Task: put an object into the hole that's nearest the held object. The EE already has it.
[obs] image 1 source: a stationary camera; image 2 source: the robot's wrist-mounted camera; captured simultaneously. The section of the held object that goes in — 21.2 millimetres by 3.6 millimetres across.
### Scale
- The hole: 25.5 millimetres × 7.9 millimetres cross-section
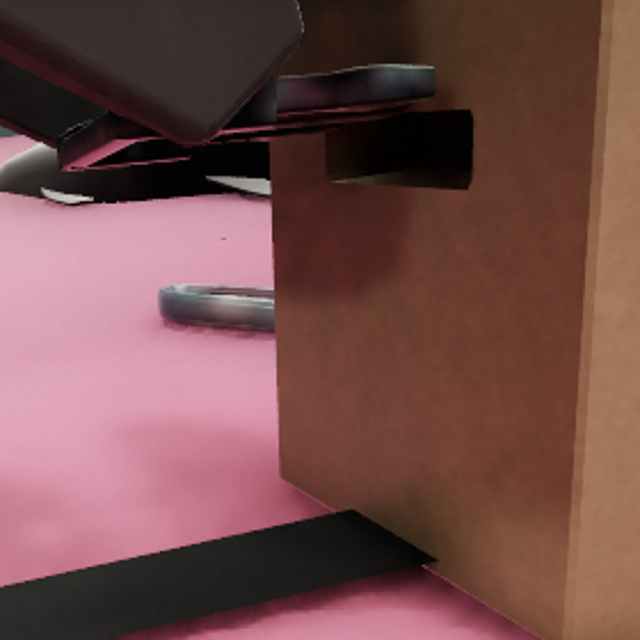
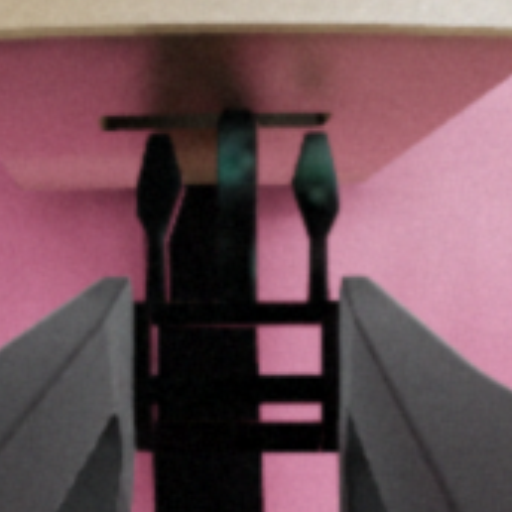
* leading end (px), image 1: (401, 98)
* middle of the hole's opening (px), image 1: (390, 149)
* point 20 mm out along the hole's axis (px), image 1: (225, 174)
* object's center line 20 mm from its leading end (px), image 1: (226, 114)
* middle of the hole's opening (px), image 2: (214, 121)
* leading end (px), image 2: (237, 112)
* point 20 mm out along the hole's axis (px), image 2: (220, 301)
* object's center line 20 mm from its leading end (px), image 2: (237, 300)
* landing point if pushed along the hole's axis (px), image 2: (237, 110)
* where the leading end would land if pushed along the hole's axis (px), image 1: (403, 98)
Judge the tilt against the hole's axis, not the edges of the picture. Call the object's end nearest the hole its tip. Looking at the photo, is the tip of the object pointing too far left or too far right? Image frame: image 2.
It's pointing too far right.
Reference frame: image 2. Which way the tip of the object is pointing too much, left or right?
It points too much to the right.
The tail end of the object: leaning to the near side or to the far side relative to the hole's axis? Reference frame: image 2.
near side
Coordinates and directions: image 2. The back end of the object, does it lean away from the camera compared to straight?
No
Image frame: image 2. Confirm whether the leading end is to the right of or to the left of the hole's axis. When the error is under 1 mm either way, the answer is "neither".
right
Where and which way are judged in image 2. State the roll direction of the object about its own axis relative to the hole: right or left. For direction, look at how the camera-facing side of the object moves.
left
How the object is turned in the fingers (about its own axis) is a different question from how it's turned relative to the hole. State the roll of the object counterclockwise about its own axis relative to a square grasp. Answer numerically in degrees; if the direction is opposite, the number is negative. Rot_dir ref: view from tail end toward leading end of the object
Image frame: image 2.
+2
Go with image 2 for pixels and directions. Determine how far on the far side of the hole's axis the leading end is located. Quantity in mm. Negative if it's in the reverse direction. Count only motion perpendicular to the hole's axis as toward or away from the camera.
-5.2
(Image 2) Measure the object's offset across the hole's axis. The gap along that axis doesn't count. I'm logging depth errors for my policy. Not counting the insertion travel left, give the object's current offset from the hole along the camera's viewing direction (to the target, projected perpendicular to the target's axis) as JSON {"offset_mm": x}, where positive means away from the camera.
{"offset_mm": -5.2}
